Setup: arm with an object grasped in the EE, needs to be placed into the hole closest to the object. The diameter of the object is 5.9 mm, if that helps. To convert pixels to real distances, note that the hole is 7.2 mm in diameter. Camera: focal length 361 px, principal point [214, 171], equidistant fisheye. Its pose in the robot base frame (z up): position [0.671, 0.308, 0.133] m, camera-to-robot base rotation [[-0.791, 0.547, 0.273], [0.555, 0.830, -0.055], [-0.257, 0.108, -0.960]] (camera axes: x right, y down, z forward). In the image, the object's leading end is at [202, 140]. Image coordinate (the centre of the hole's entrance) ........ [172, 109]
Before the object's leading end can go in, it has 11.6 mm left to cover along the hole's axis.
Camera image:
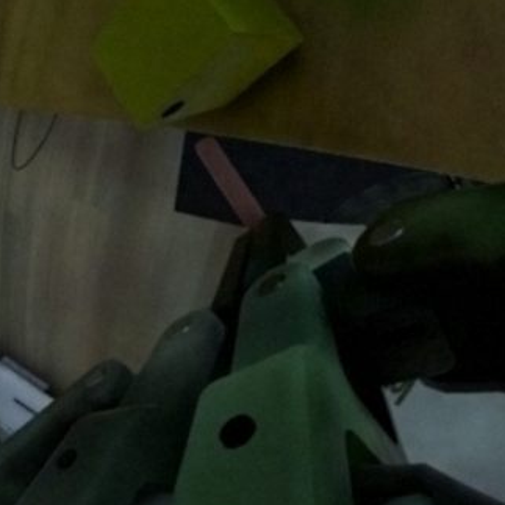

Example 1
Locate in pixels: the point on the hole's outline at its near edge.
[170, 106]

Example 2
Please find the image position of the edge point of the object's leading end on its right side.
[211, 134]

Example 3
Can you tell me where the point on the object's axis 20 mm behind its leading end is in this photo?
[243, 202]

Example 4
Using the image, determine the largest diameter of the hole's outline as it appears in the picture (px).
26 px

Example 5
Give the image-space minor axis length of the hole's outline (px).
7 px

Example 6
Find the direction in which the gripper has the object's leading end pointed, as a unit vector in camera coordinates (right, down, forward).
[-0.55, -0.83, 0.07]

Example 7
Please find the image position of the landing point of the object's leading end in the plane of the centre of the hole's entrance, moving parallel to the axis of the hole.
[178, 105]

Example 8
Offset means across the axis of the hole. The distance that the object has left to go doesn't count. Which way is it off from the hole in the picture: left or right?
Right

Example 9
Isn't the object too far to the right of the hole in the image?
Yes

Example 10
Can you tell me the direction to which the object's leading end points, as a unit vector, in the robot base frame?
[0.00, -1.00, -0.02]

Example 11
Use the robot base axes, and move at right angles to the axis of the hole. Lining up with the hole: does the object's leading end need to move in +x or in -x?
+x

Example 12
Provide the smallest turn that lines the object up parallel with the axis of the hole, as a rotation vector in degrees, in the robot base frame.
[-1, 0, 0]
